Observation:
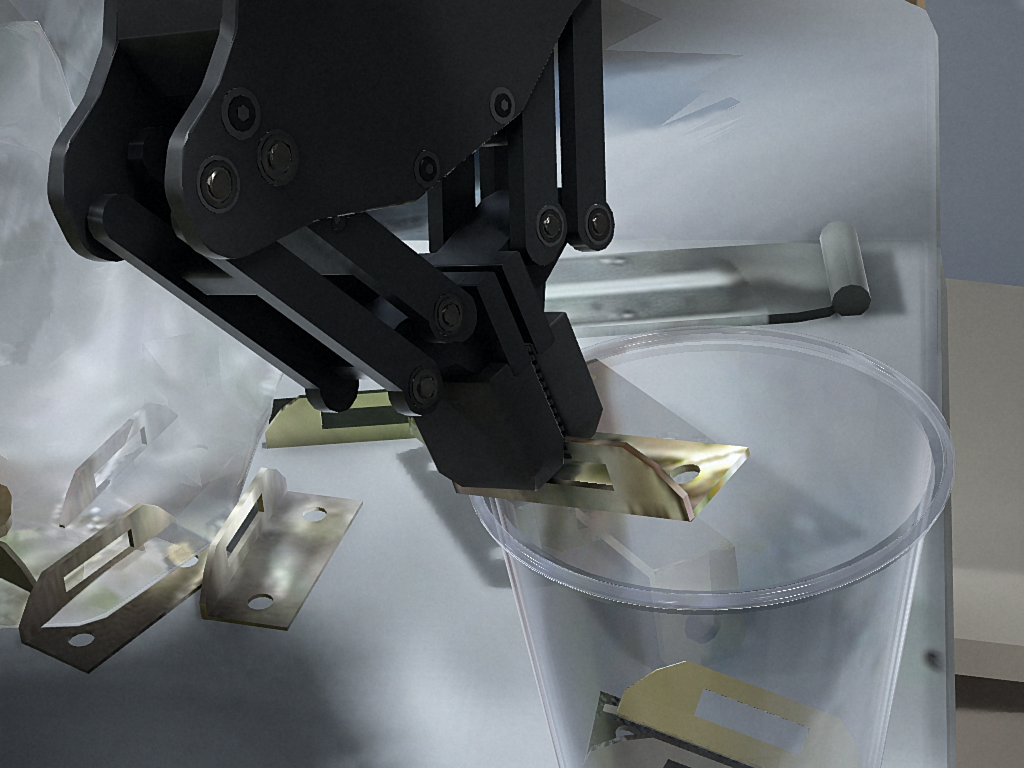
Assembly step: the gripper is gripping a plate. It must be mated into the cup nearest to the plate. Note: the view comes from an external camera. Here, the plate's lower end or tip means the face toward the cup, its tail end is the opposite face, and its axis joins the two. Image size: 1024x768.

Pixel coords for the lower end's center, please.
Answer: (601, 475)
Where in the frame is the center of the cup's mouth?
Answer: (709, 451)
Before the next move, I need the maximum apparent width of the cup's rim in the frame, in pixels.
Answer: 452
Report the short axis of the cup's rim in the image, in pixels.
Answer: 255
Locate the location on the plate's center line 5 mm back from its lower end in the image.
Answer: (591, 445)
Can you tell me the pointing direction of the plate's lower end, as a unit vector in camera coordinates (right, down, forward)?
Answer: [0.28, 0.84, 0.47]
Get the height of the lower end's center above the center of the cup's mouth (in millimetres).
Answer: 6.9
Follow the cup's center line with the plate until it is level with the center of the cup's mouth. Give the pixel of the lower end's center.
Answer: (603, 515)
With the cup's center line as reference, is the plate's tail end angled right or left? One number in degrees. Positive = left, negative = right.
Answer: 13
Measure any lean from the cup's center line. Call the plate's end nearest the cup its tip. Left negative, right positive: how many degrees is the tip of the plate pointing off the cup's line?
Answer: 13°
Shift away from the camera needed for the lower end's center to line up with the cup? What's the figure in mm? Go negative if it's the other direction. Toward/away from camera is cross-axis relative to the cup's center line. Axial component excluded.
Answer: 14.6
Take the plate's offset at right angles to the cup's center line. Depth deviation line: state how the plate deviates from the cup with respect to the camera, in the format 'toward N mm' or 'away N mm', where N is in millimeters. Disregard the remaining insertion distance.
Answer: toward 14.6 mm
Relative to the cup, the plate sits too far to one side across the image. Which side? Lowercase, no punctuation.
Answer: left
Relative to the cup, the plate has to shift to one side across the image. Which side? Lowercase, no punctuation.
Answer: right
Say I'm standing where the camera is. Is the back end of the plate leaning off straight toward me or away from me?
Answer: Away
